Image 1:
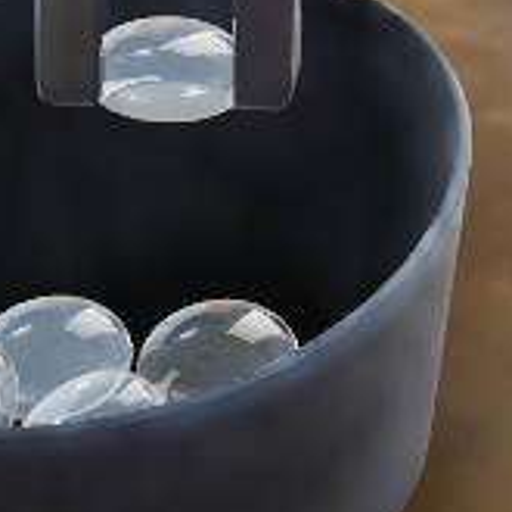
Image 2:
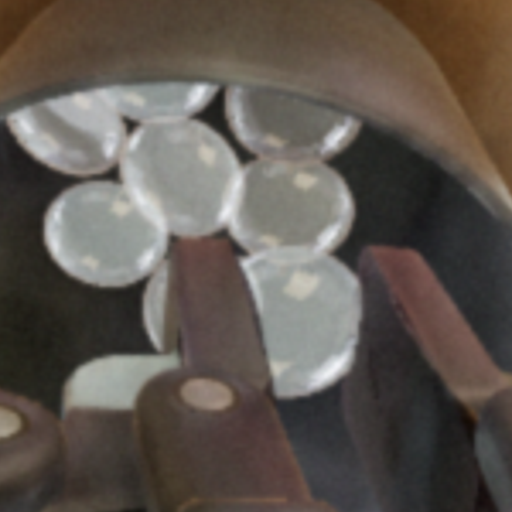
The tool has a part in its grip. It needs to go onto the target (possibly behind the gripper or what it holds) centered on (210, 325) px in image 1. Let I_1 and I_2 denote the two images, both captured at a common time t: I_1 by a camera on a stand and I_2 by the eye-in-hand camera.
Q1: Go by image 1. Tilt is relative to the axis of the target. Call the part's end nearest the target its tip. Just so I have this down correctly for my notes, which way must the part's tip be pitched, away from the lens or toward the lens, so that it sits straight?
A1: Away
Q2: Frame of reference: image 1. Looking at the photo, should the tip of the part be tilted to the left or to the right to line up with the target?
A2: To the right.
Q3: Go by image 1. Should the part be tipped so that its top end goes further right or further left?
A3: left
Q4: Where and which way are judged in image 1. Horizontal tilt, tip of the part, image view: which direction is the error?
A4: Left
